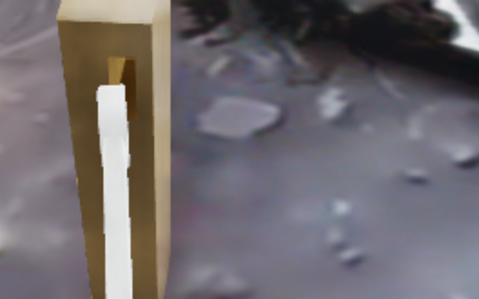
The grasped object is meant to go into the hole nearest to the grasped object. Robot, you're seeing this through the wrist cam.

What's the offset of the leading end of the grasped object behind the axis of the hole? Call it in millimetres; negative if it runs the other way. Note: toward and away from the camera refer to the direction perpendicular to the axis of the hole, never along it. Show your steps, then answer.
Leading end at (113, 101), hole at (122, 89)
Gap along the axis ≈ 11.7 mm
Pushed straight in, it lands at (121, 64)
Its miss has a component of 24.3 px toward the viewer
Scale that way ≈ 3.99 px/mm
Offset = 24.3 / 3.99 = 6.1 mm
=> -6.1

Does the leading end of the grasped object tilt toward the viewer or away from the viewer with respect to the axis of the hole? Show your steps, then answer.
Leading end at (113, 101)
30 mm back along its center line: (116, 212)
If it were straight, that would be at (88, 211)
The difference has a component of 4.1 px toward the viewer
At about 3.93 px/mm, that's 4.1 / 3.93 = 1.0 mm
Its back end leans asin(1.0 / 30) = 2° that way, so its leading end points away from the viewer
=> Away
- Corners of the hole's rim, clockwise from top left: (107, 56), (134, 58), (137, 120), (111, 119)
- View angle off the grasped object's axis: 39 deg
